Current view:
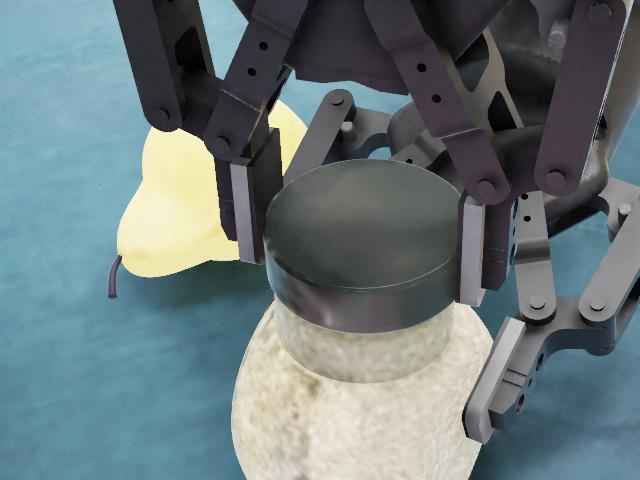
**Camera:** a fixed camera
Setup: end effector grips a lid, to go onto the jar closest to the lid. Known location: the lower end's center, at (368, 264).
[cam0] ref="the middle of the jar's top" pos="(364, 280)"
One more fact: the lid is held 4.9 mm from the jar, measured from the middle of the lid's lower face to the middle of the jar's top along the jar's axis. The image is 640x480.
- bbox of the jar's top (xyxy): [273, 223, 455, 343]
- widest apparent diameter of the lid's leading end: 202 px
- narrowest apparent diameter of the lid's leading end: 135 px
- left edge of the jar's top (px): (273, 280)
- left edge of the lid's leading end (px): (267, 267)
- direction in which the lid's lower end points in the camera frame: [0.05, 0.76, 0.65]
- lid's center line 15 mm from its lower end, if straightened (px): (367, 225)
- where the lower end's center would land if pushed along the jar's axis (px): (368, 277)

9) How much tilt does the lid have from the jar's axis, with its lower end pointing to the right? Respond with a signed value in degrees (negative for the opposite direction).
1

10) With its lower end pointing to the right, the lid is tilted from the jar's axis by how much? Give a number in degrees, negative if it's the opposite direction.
1

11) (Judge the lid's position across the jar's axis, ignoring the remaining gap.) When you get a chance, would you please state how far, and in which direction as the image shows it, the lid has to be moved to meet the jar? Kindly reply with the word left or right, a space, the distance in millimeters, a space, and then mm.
left 1.1 mm

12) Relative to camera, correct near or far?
Near

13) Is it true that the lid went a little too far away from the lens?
Yes

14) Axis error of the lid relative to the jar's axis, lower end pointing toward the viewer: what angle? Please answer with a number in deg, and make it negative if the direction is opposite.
-1
